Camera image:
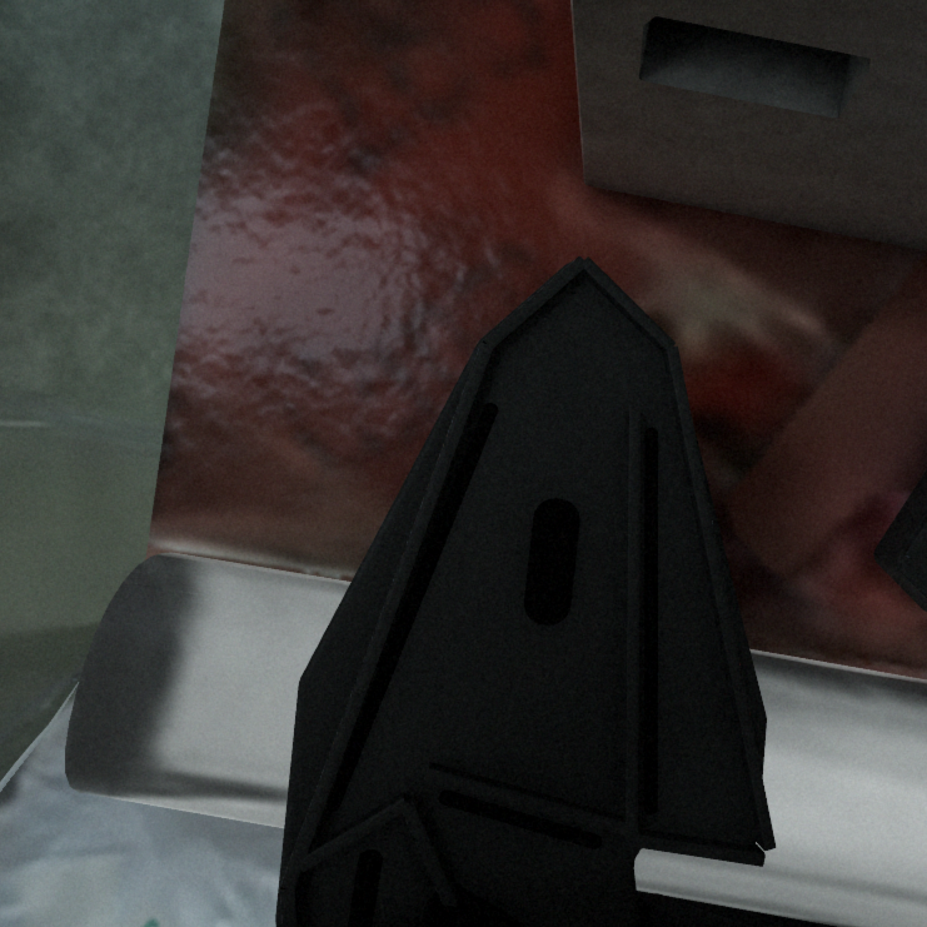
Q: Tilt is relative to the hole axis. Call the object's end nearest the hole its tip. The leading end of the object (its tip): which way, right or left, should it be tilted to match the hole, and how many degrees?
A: Right, 6.0°
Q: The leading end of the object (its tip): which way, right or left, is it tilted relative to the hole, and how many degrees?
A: Left, 6.0°
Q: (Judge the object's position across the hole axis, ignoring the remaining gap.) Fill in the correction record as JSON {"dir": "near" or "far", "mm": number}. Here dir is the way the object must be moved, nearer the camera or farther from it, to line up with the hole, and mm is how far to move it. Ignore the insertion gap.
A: {"dir": "far", "mm": 3.2}
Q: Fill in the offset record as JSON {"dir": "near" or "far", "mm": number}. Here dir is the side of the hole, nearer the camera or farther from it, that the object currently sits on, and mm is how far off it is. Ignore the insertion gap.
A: {"dir": "near", "mm": 3.2}
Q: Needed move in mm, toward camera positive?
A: -3.2 mm
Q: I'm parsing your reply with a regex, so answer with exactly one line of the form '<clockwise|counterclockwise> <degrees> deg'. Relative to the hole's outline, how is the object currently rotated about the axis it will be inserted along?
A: clockwise 9.6 deg
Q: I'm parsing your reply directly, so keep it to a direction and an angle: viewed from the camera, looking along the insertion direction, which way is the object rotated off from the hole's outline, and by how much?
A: clockwise 9.6°
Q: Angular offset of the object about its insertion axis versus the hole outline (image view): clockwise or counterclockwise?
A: clockwise
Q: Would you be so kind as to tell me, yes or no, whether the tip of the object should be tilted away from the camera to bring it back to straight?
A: No
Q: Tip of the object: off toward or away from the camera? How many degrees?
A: Away, 3.8°
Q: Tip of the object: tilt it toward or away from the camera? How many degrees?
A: Toward, 3.8°
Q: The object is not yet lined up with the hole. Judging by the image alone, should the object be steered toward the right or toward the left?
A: Toward the right
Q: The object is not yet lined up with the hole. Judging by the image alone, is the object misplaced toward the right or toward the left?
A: Toward the left
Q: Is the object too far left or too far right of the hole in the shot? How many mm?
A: Left, 13.6 mm
